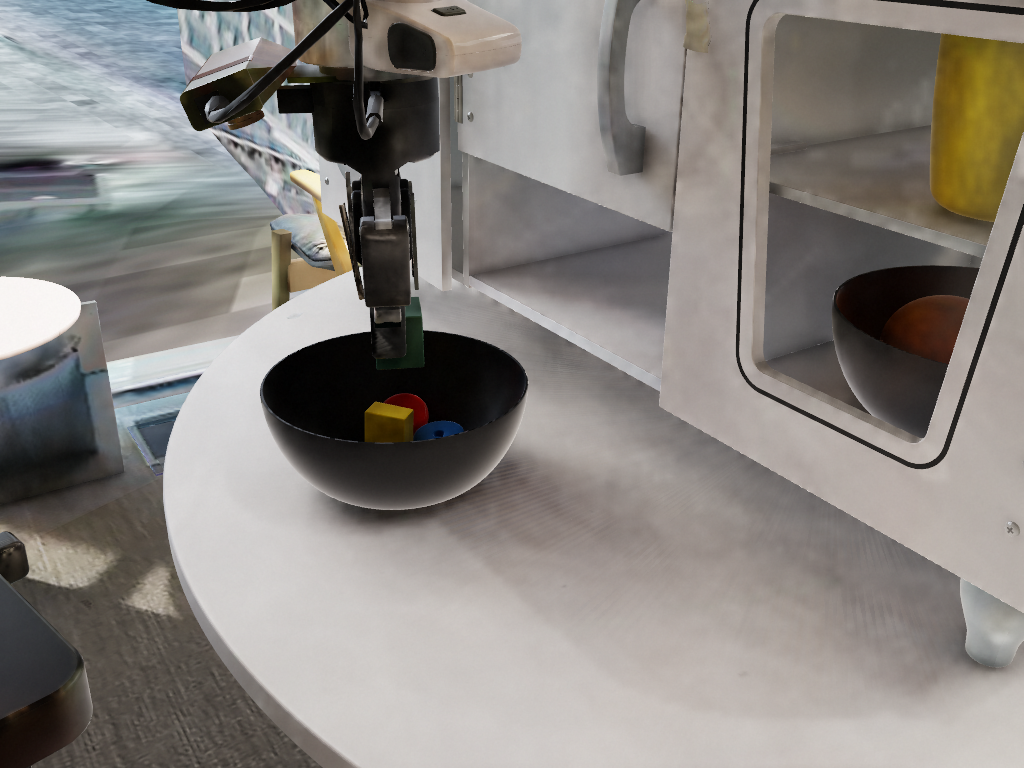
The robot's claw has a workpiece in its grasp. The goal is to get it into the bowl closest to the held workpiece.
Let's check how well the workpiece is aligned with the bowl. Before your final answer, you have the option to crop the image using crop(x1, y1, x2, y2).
crop(130, 120, 590, 580)
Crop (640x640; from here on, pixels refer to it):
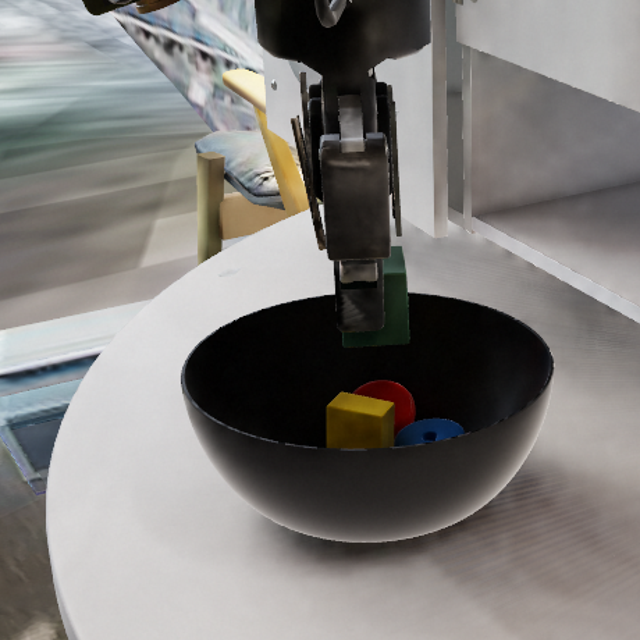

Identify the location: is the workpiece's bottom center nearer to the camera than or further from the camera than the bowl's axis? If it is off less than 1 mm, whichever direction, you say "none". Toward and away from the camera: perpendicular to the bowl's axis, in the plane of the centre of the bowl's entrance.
Further

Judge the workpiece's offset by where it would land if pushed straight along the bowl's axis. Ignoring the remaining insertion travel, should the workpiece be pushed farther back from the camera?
No.

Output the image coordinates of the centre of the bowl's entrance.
[369, 361]

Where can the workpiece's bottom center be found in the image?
[375, 330]

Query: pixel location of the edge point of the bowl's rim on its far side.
[367, 292]

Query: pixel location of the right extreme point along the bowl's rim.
[548, 355]

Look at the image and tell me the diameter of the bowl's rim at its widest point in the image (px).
365 px

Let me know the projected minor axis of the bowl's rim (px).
155 px

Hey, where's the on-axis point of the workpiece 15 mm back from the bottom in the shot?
[373, 301]

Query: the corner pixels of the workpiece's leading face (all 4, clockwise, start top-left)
[341, 317], [405, 313], [409, 344], [343, 348]

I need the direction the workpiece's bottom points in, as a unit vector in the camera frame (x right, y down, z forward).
[0.00, 0.91, 0.42]
